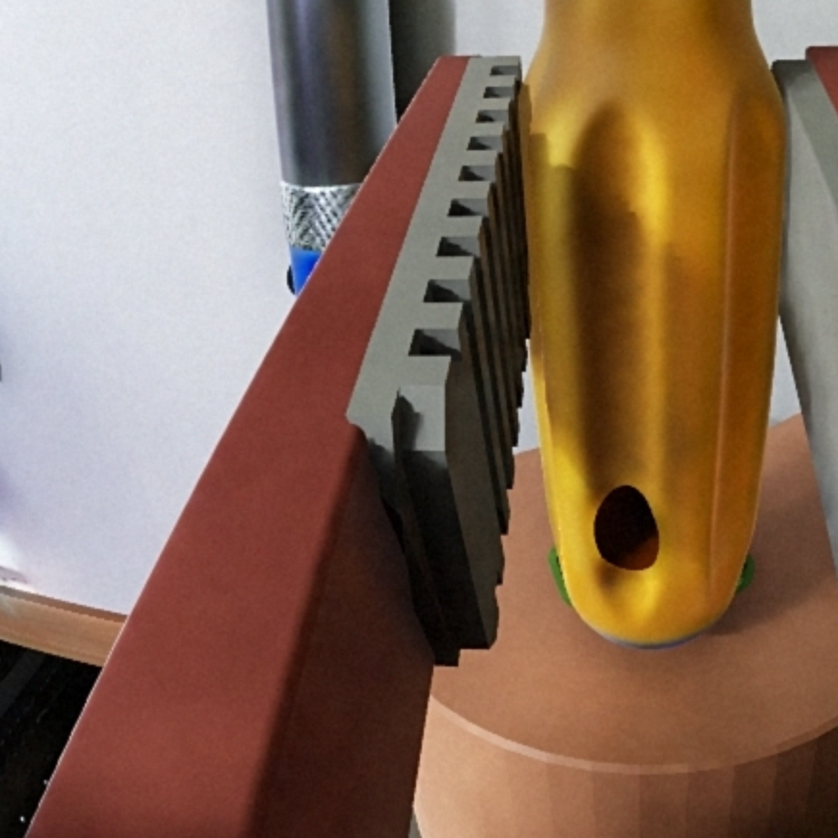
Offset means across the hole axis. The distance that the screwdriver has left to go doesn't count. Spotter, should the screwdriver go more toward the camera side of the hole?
No
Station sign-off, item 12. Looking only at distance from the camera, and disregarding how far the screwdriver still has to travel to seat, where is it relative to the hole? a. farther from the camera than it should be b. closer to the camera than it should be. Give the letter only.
b
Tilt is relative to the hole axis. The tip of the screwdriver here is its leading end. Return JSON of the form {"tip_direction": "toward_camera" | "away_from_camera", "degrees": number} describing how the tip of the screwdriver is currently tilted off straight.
{"tip_direction": "away_from_camera", "degrees": 7}
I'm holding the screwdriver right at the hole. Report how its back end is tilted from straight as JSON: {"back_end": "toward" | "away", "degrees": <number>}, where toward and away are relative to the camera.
{"back_end": "toward", "degrees": 7}
